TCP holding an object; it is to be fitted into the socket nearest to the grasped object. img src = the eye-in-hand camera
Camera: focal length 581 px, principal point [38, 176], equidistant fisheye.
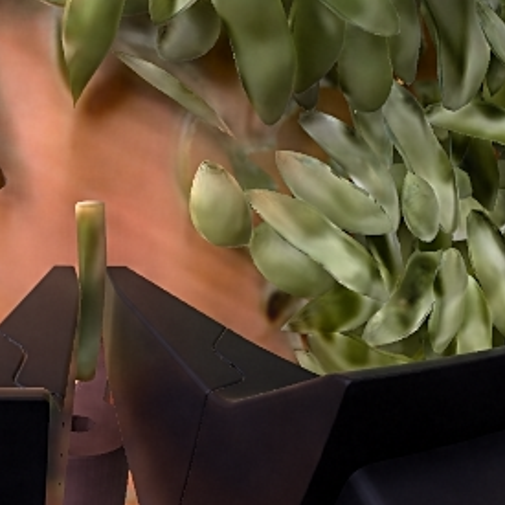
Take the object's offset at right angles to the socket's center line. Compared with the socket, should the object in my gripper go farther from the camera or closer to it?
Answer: It should go closer to the camera.

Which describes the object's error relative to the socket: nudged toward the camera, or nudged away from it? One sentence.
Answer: It's nudged away from the camera.

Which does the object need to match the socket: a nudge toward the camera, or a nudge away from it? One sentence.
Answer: It needs a nudge toward the camera.
